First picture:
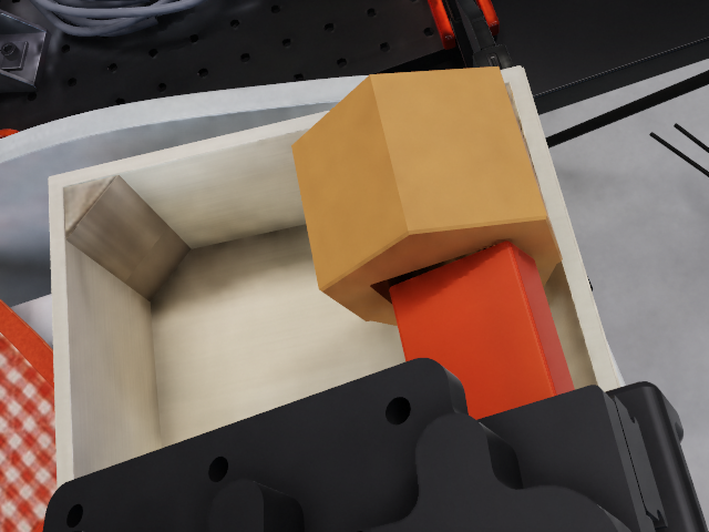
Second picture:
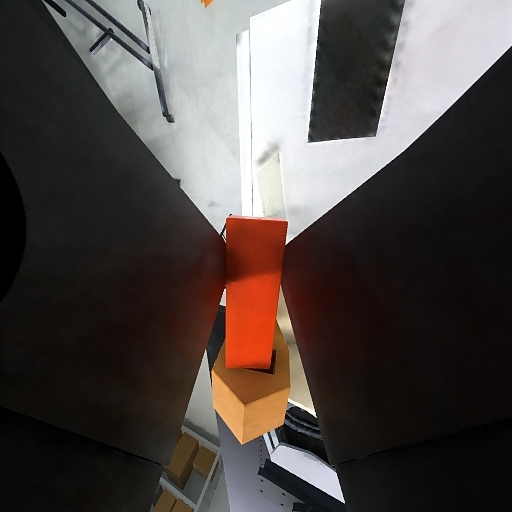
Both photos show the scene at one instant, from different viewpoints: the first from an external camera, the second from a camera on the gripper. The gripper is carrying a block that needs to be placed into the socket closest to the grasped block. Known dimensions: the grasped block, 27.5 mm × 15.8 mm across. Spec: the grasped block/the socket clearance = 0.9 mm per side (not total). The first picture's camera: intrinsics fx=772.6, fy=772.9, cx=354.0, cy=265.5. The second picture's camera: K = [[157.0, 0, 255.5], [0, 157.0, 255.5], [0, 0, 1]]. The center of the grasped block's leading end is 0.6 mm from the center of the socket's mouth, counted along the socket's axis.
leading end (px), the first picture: (461, 271)
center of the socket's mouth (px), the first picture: (445, 276)
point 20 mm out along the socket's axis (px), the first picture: (469, 366)
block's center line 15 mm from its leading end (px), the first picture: (479, 339)
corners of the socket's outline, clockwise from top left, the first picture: (368, 285), (505, 241), (519, 267), (394, 306)
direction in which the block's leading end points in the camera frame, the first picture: [-0.20, -0.91, 0.36]
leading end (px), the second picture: (248, 356)
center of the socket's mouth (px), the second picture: (253, 357)
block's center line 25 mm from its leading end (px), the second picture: (250, 326)
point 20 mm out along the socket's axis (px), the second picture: (255, 333)
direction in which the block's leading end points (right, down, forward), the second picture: [-0.06, 0.95, 0.32]
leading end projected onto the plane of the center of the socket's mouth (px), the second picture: (248, 357)
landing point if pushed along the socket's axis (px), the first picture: (460, 269)
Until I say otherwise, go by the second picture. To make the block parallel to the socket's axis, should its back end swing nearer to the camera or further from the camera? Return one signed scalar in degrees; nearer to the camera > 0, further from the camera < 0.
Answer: +0.5
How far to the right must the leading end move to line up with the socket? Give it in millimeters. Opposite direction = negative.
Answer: +4
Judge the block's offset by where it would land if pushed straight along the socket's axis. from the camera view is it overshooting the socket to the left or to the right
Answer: to the left
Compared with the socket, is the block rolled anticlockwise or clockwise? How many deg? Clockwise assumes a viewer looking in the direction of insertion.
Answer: anticlockwise, 10.7°
